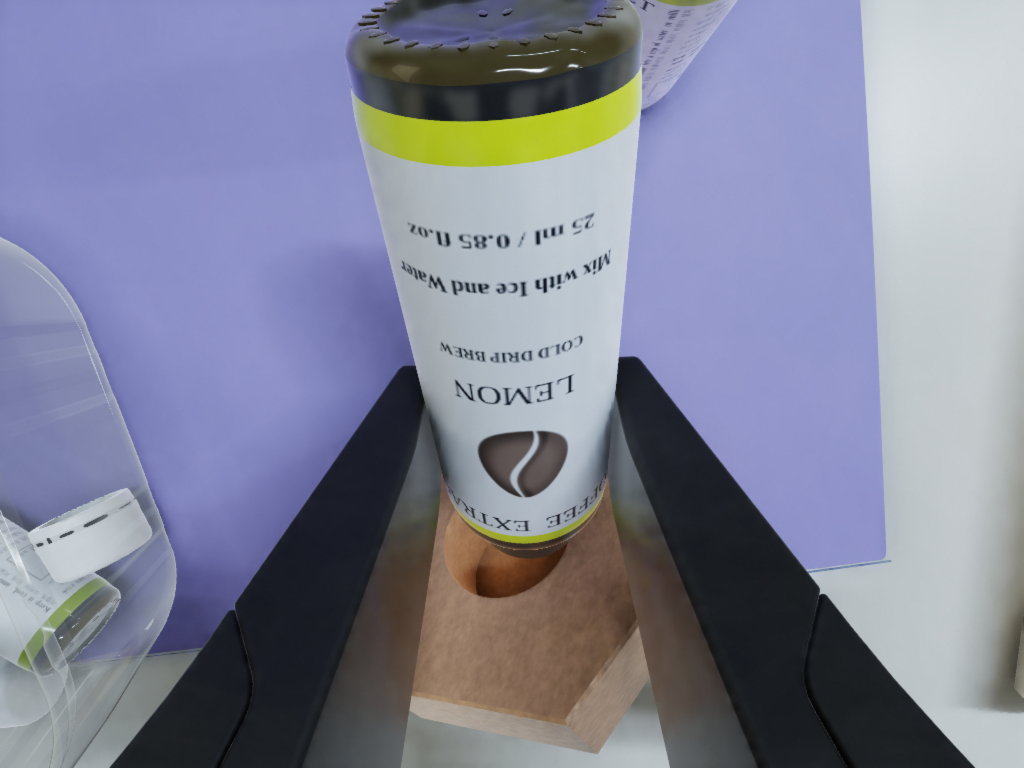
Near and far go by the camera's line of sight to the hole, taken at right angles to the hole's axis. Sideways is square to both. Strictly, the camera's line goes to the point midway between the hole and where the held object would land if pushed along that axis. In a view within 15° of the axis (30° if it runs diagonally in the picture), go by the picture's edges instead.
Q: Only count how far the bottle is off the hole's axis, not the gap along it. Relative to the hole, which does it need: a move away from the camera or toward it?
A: away
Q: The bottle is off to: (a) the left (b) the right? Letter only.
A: b
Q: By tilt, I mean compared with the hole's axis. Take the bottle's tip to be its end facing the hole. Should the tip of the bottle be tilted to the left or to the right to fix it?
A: The tip should be tilted to the right.
